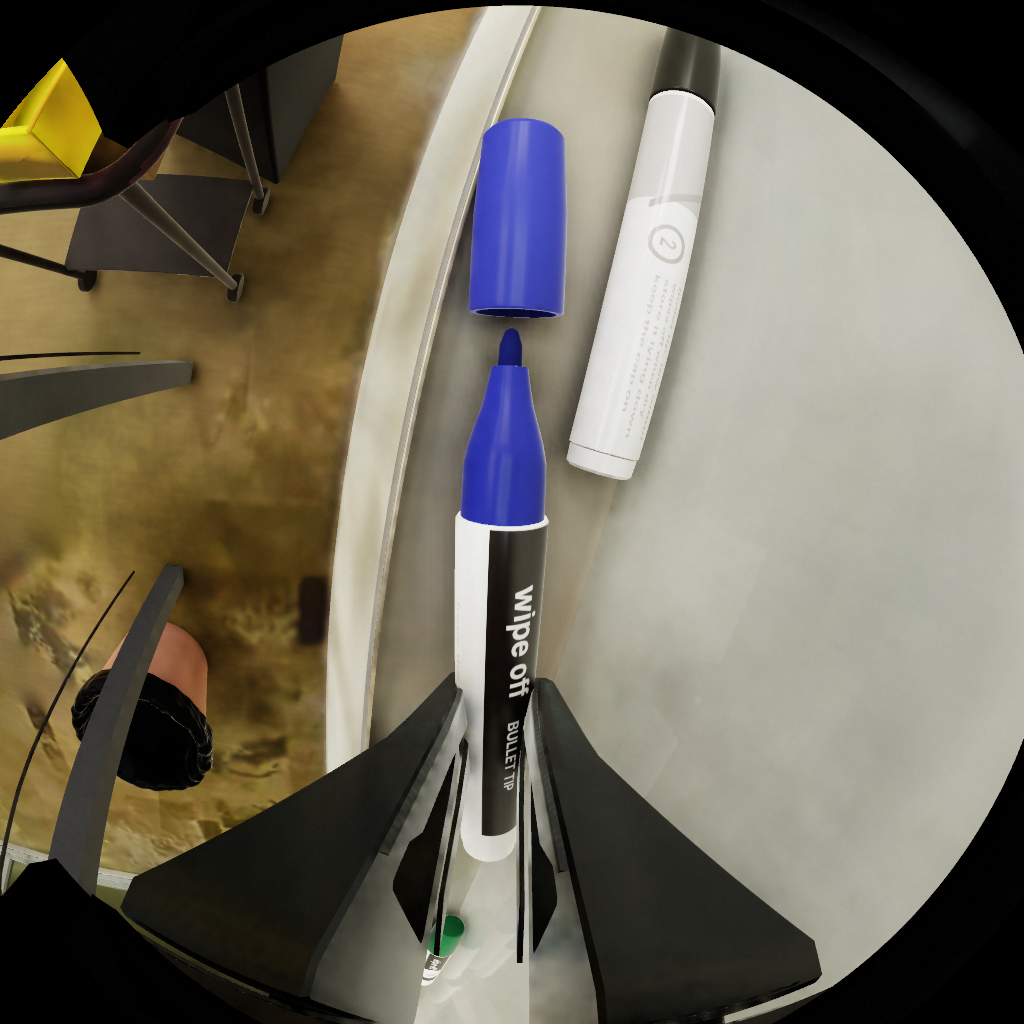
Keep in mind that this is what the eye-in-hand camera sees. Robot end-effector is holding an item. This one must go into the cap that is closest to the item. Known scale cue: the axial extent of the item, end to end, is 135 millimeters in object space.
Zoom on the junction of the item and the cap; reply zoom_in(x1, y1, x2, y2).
zoom_in(380, 300, 590, 510)
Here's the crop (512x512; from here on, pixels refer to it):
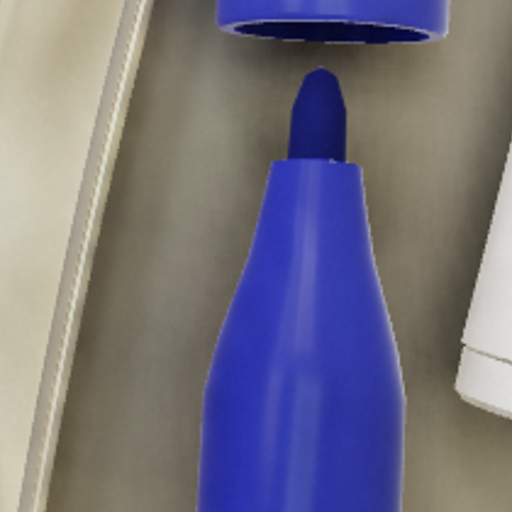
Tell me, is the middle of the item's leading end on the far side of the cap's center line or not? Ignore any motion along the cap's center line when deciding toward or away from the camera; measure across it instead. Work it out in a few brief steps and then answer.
Leading end at [321, 65], cap at [331, 31]
Gap along the axis ≈ 3.1 mm
Pushed straight in, it lands at [323, 24]
Its miss has a component of 6.5 px to the near side
Scale that way ≈ 1.29 px/mm
Offset = 6.5 / 1.29 = 5.0 mm
Final answer: no
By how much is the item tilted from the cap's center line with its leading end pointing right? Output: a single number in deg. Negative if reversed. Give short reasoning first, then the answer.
Leading end at [321, 65]
20 mm back along its center line: [307, 333]
If it were straight, that would be at [310, 329]
The difference has a component of 2.3 px left
At about 13.38 px/mm, that's 2.3 / 13.38 = 0.2 mm
Its rear end leans asin(0.2 / 20) = 1° that way, so its leading end points right
Final answer: +1
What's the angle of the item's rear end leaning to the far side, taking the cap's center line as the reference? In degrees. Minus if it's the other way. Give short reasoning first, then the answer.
If it were straight, the item would be seen about 86° from end-on
It's seen about 79° from end-on
Its rear end leans 86 - 79 = 7° to the near side, so its leading end points to the far side
Final answer: -7
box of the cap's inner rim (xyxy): [233, 21, 429, 41]
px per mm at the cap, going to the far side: 1.2
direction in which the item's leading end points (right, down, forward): [0.05, -0.97, -0.23]
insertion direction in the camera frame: [0.04, -0.94, -0.35]
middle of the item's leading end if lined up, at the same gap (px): [330, 69]
